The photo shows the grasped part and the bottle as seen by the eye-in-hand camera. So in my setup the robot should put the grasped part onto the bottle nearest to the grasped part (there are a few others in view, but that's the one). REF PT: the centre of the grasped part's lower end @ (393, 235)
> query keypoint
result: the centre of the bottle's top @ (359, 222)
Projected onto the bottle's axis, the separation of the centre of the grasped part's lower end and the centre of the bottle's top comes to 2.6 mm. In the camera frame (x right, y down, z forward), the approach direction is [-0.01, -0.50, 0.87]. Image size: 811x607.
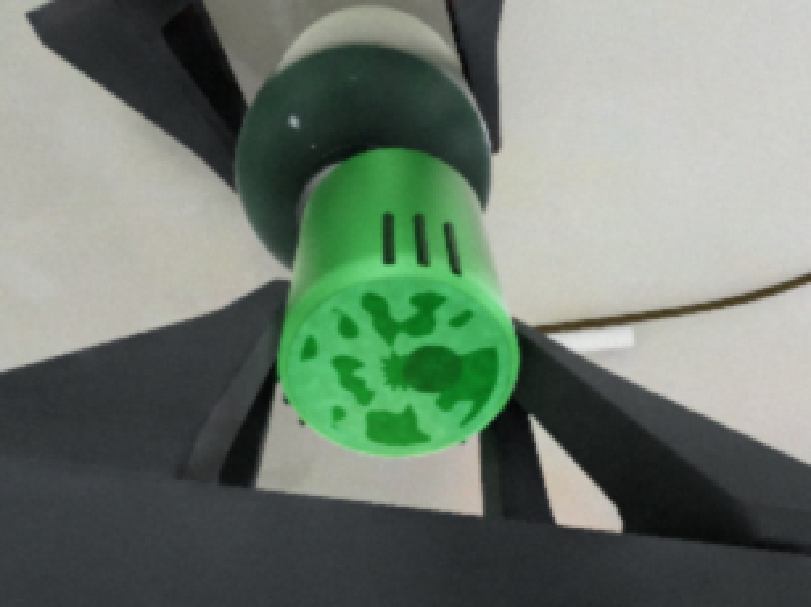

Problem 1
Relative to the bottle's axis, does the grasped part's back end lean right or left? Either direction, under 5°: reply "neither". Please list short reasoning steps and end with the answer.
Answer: Leading end at (393, 235)
30 mm back along its center line: (396, 317)
If it were straight, that would be at (393, 304)
The difference has a component of 4.3 px right
At about 5.99 px/mm, that's 4.3 / 5.99 = 0.7 mm
Its back end leans asin(0.7 / 30) = 1° that way, so its leading end points left
Final answer: neither
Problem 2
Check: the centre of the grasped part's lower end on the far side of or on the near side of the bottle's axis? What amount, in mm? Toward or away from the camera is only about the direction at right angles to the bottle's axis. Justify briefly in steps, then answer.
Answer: Leading end at (393, 235), bottle at (359, 222)
Gap along the axis ≈ 2.6 mm
Pushed straight on, it lands at (392, 230)
Its miss has a component of 6.2 px to the far side
Scale that way ≈ 4.61 px/mm
Offset = 6.2 / 4.61 = 1.3 mm
Final answer: 1.3 mm to the far side
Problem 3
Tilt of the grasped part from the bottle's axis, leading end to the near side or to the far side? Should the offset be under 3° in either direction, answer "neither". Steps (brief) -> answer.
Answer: If it were straight, the grasped part would be seen about 22° from end-on
It's seen about 27° from end-on
Its back end leans 27 - 22 = 5° to the far side, so its leading end points to the near side
Final answer: Near side
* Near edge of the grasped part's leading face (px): (398, 147)
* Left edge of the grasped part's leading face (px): (301, 231)
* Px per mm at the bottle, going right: 4.9
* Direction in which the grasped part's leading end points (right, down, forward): [-0.03, -0.57, 0.82]
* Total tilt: 5°
